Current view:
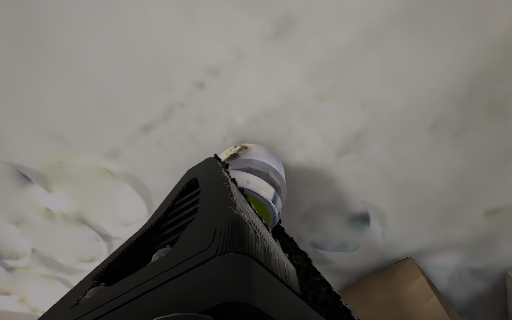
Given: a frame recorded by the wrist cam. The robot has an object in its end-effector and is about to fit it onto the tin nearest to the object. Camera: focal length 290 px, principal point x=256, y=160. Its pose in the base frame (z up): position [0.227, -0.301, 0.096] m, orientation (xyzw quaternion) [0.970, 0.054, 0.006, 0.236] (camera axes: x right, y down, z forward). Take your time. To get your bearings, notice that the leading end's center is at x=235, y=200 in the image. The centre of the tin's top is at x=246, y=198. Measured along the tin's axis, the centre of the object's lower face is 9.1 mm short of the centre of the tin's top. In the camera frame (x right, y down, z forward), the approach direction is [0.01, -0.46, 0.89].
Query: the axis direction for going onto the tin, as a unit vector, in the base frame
[0.00, 0.00, -1.00]
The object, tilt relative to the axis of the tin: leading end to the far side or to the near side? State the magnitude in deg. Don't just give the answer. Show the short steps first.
Leading end at x=235, y=200
10 mm back along its center line: x=230, y=218
If it were straight, that would be at x=233, y=214
The difference has a component of 5.2 px to the far side
At about 1.86 px/mm, that's 5.2 / 1.86 = 2.8 mm
Its tail end leans asin(2.8 / 10) = 16° that way, so its leading end points to the near side
=> 16° to the near side
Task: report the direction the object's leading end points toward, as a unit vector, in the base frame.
[0.10, 0.28, -0.95]
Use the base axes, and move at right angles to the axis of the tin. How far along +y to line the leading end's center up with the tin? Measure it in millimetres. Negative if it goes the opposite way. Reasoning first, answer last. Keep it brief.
Move right ≈ 5.4 mm, along [1.00, 0.00, 0.00]
Move to the far side ≈ 4.7 mm, along [0.00, -1.00, 0.00]
y: 5.4 × 0.0 + 4.7 × -1.0 = -4.7 mm
=> -4.7
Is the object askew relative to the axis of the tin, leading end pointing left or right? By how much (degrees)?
6° right
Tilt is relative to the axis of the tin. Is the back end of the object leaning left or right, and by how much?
Left, 6°
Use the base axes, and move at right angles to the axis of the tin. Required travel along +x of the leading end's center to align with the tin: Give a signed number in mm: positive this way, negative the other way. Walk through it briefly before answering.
Move right ≈ 5.4 mm, along [1.00, 0.00, 0.00]
Move to the far side ≈ 4.7 mm, along [0.00, -1.00, 0.00]
x: 5.4 × 1.0 + 4.7 × 0.0 = 5.4 mm
=> 5.4
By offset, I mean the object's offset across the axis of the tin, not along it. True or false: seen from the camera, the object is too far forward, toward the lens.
True
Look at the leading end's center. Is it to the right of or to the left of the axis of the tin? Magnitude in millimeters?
5.4 mm left
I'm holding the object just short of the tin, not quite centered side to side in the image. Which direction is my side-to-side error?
Leftward.
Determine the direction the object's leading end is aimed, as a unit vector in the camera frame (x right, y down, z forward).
[0.15, -0.67, 0.72]
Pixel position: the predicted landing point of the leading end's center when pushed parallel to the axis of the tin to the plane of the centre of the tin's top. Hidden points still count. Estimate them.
x=236, y=189
